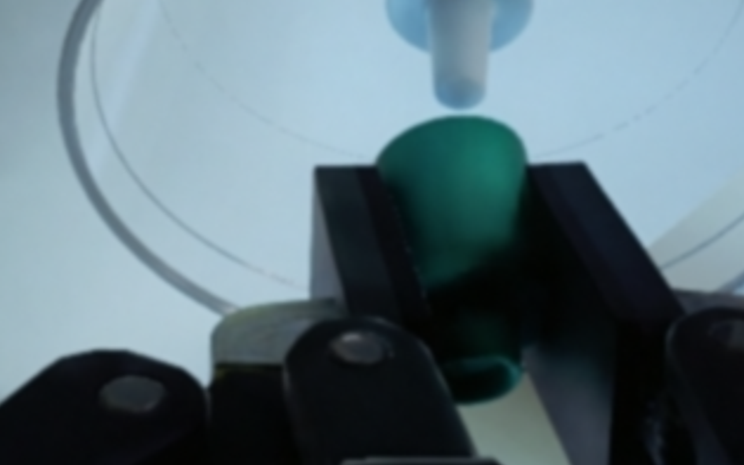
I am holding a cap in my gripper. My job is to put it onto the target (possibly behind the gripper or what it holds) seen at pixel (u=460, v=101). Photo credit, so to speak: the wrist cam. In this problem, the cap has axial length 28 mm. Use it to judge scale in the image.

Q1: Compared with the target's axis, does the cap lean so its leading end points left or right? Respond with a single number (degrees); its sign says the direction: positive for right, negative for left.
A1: -5
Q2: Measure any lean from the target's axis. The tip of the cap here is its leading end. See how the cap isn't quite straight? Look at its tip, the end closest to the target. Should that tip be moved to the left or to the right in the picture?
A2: Right
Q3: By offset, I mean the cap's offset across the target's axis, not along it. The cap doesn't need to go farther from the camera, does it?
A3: No, it doesn't.
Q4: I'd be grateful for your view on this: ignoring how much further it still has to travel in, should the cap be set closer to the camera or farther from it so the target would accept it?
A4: closer
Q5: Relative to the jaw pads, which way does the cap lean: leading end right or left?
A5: right
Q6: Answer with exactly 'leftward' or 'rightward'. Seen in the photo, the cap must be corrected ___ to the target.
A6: rightward
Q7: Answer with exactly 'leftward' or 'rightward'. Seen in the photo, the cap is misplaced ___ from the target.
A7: leftward
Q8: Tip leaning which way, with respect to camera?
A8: Toward the camera.
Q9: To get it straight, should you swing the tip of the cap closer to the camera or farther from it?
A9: farther
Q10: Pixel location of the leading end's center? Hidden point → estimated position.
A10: (446,161)
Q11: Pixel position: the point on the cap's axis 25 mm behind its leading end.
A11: (470,359)
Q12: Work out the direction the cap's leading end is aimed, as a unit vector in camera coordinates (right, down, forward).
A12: [0.01, -0.73, 0.69]
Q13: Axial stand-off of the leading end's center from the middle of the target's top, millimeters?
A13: 8 mm
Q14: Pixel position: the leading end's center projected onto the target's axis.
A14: (461,156)
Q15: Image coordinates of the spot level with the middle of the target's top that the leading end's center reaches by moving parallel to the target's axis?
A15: (446,107)
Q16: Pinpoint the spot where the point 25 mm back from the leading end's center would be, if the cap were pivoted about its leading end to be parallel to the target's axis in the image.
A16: (449,350)
